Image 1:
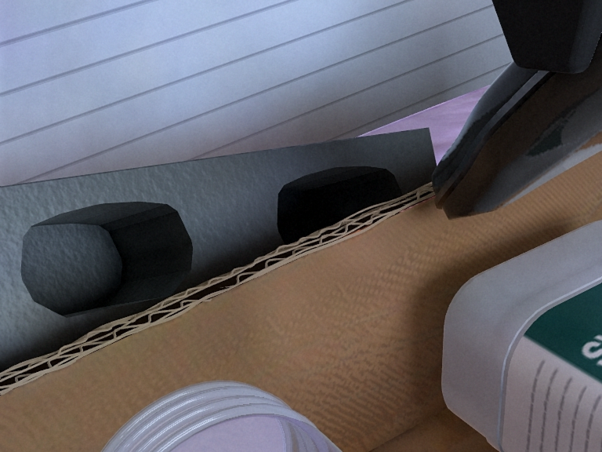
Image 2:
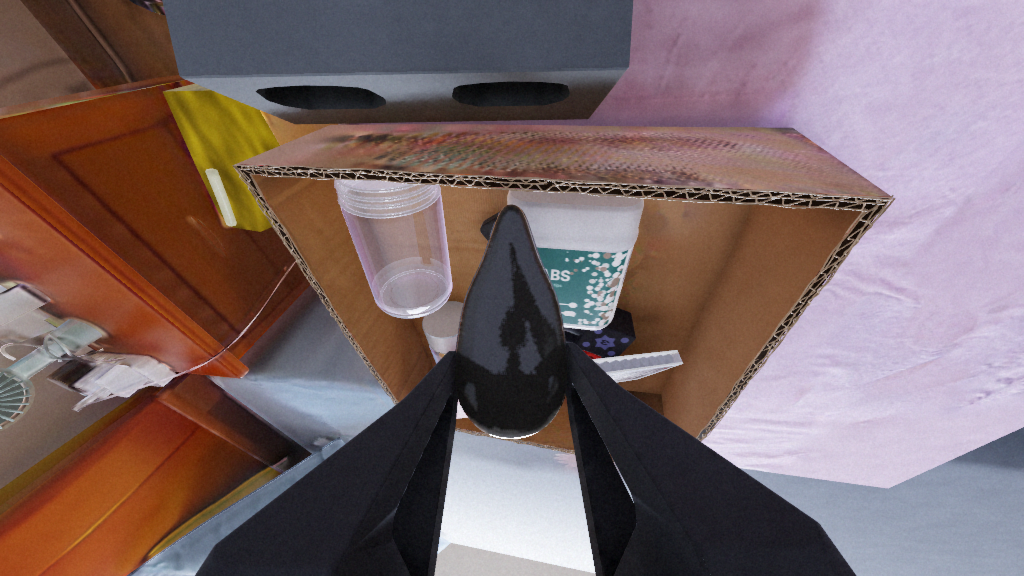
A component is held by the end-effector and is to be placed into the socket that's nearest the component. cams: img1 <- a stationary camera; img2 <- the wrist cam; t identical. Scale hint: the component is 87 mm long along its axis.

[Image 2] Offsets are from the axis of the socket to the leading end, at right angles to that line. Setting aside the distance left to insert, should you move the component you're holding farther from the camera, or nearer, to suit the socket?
Nearer
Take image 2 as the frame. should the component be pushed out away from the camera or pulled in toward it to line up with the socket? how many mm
pulled in toward the camera, 3.6 mm
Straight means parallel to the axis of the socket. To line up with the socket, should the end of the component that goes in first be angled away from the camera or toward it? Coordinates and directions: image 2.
toward
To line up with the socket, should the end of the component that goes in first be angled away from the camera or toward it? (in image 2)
toward
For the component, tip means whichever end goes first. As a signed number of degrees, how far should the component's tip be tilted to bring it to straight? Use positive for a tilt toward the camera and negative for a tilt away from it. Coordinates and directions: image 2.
+19°
